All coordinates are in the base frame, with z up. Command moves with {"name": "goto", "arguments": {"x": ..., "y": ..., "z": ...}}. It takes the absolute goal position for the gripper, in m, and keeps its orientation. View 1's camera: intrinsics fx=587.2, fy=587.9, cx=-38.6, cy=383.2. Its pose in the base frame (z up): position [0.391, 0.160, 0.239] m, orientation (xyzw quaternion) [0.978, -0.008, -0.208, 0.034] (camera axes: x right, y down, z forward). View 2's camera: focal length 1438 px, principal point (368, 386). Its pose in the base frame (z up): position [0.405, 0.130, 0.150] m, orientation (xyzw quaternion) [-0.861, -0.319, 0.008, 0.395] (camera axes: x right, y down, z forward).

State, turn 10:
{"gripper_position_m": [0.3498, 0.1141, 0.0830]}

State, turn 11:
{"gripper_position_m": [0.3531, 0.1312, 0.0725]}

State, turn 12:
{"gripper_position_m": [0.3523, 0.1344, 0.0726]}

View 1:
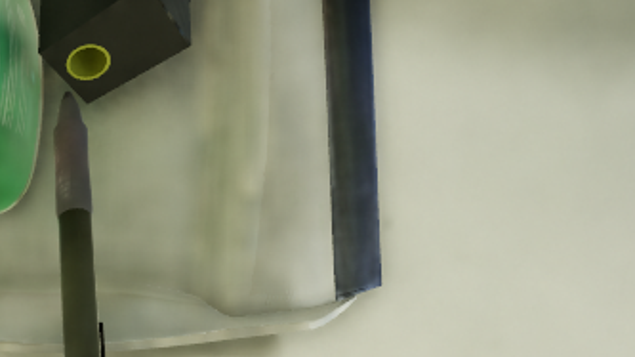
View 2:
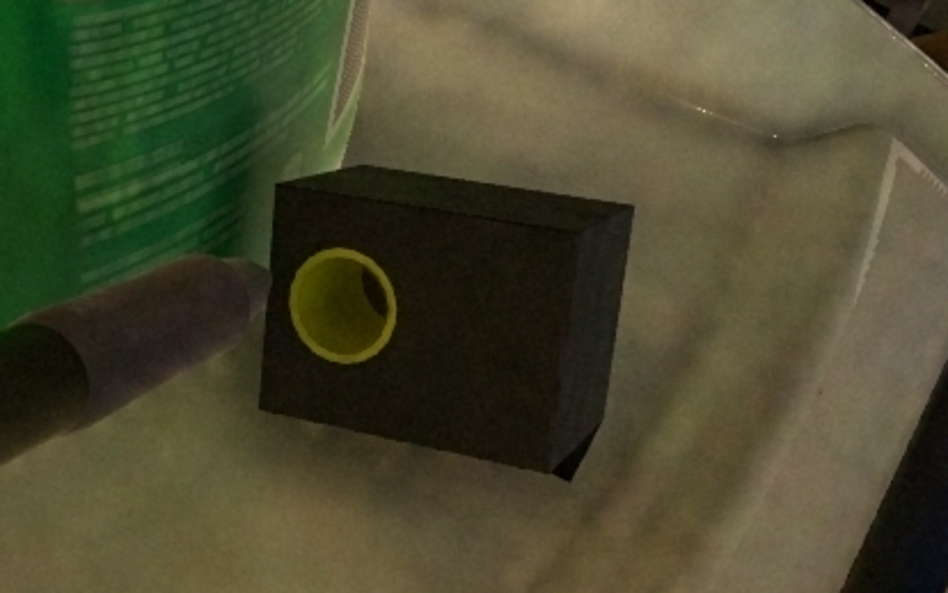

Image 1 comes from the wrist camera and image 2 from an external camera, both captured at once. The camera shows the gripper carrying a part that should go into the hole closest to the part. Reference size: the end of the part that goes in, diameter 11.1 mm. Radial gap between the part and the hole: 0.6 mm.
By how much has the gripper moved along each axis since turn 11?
[-0.0008, 0.0032, 0.0001]
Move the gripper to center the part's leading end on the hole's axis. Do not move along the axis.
{"name": "goto", "arguments": {"x": 0.3581, "y": 0.1335, "z": 0.0694}}
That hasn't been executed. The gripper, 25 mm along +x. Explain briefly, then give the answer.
Now at [0.3523, 0.1344, 0.0726]
Move by [0.0250, 0.0000, 0.0000]
x: 0.3523 + 0.0250 = 0.3773
y: 0.1344 + 0.0000 = 0.1344
z: 0.0726 + 0.0000 = 0.0726
Answer: {"name": "goto", "arguments": {"x": 0.3773, "y": 0.1344, "z": 0.0726}}
